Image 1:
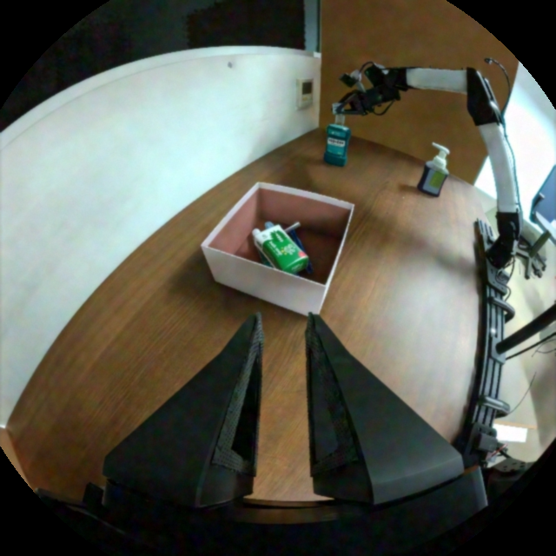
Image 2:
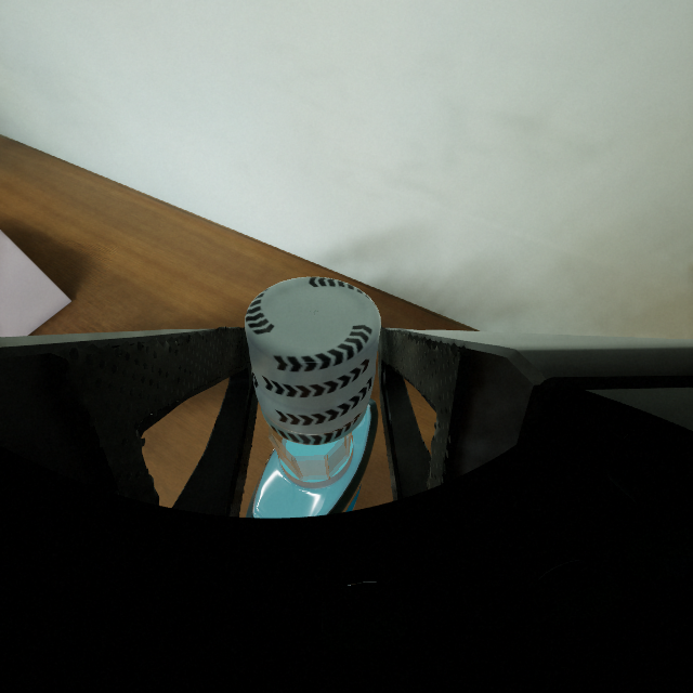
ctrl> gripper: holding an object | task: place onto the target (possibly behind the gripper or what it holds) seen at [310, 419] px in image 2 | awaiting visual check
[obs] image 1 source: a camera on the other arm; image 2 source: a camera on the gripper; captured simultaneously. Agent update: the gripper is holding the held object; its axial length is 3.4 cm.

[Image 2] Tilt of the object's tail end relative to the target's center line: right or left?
right

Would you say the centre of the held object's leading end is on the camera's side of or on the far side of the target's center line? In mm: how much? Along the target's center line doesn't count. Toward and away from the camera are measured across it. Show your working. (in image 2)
Image 2: leading end at [315, 397], target at [310, 419]
Image 1: leading end at [338, 114], target at [340, 115]
Let g be the gap along the axis, d the offset away from image 2's camera, and s the offset to the right in image 2
s ≈ 2.6 mm
In image 2 it looks 6.0 mm out along the axis: 0.38 g + 0.92 d - 0.03 s = 6.0
In image 1 it looks 3.5 mm out along the axis: 0.98 g - 0.09 d + 0.18 s = 3.5
Solving: g = 3.6 mm, d = 5.1 mm
Answer: 5.1 mm to the far side

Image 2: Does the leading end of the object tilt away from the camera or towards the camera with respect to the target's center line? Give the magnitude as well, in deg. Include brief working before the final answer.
If it were straight, the object would be seen about 26° from end-on
It's seen about 35° from end-on
Its tail end leans 35 - 26 = 9° away from the camera, so its leading end points towards the camera
Answer: 9° towards
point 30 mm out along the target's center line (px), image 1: [341, 106]
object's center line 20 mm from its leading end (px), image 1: [338, 107]
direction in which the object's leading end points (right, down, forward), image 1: [0.17, 0.61, 0.77]
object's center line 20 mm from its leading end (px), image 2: [314, 352]
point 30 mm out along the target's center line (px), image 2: [299, 367]
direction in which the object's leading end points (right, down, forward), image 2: [-0.07, 0.70, 0.71]
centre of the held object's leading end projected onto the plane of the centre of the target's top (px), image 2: [315, 402]
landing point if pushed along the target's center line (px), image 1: [338, 115]

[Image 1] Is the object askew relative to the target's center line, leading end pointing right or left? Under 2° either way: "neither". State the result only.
right

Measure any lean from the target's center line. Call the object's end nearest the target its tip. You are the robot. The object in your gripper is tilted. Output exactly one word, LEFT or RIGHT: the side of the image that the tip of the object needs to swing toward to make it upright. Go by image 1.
LEFT
